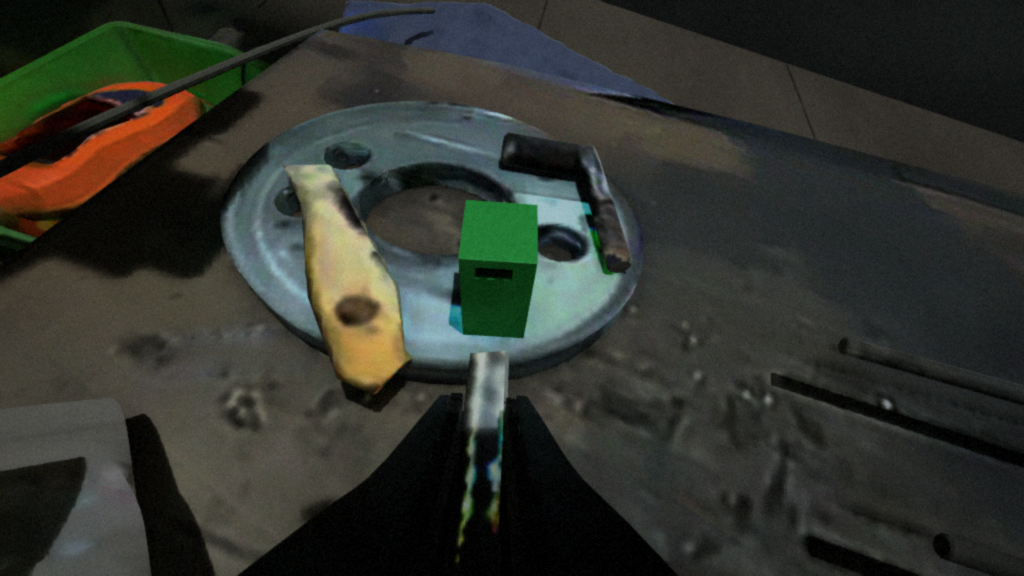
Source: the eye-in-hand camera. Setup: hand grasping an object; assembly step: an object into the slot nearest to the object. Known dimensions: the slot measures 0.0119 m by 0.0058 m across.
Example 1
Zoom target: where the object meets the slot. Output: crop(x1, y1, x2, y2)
crop(330, 170, 730, 570)
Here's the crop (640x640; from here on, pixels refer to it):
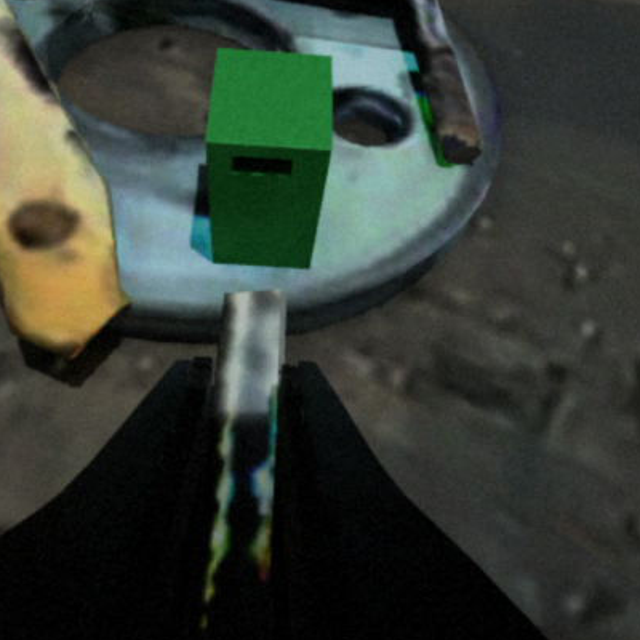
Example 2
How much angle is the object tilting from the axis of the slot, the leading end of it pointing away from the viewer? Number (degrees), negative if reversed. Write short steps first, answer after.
If it were straight, the object would be seen about 64° from end-on
It's seen about 70° from end-on
Its back end leans 70 - 64 = 6° away from the viewer, so its leading end points toward the viewer
So: -6
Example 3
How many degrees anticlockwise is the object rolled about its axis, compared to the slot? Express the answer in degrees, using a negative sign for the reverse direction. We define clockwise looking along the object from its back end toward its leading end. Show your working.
Across its leading end, its midline runs from (228, 296) to (283, 292)
Matched to the slot, that would run from (226, 292) to (284, 296)
So it's rolled about 20° anticlockwise
So: +20
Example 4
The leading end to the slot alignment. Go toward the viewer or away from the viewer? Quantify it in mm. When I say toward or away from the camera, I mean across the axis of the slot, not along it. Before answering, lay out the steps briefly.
Leading end at (255, 294), slot at (261, 167)
Gap along the axis ≈ 30.3 mm
Pushed straight in, it lands at (265, 146)
Its miss has a component of 20.3 px toward the viewer
Scale that way ≈ 3.2 px/mm
Offset = 20.3 / 3.2 = 6.3 mm
So: Away, 6.3 mm
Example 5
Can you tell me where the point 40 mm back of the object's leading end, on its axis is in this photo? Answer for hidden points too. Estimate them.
(234, 580)
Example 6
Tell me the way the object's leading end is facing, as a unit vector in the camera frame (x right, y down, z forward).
[0.04, -0.87, 0.49]
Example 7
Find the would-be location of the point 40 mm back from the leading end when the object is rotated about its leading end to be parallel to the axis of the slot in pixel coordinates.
(236, 579)
